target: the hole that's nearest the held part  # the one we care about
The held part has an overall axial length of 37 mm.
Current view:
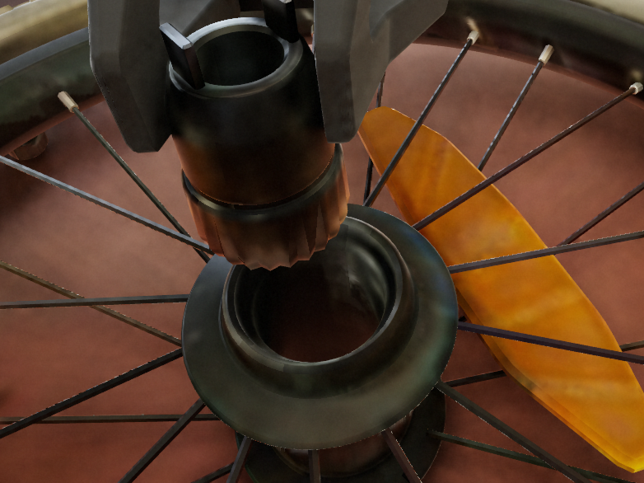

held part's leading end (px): [275, 214]
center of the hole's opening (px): [315, 283]
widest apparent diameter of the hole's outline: 168 px
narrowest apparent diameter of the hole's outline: 140 px
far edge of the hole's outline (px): [300, 221]
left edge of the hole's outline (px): [231, 305]
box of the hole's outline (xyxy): [232, 218, 398, 362]
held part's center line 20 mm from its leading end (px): [253, 120]
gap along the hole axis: 33 mm
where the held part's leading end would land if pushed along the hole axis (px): [302, 322]

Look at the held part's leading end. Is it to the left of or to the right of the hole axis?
left

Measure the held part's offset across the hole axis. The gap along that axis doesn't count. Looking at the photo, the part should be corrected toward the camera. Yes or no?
No
